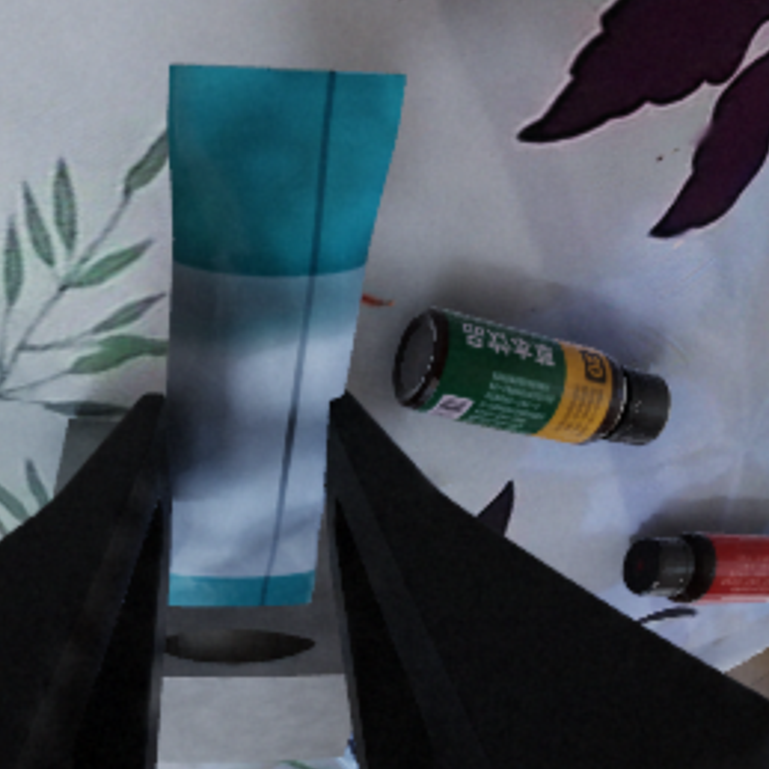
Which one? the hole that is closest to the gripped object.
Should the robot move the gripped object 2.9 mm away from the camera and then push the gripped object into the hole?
No. Tilt the gripped object's back end 5 degrees away from the camera, pivoting on its leading end. Then make that move, and slide it straight in.
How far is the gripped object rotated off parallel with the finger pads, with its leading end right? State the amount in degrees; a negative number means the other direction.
-5
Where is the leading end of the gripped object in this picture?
[234, 604]
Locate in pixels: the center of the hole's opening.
[233, 646]
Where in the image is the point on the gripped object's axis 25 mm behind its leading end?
[244, 514]
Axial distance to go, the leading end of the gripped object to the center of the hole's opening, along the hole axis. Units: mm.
16.8 mm
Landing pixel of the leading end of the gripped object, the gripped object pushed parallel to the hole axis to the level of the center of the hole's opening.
[229, 657]
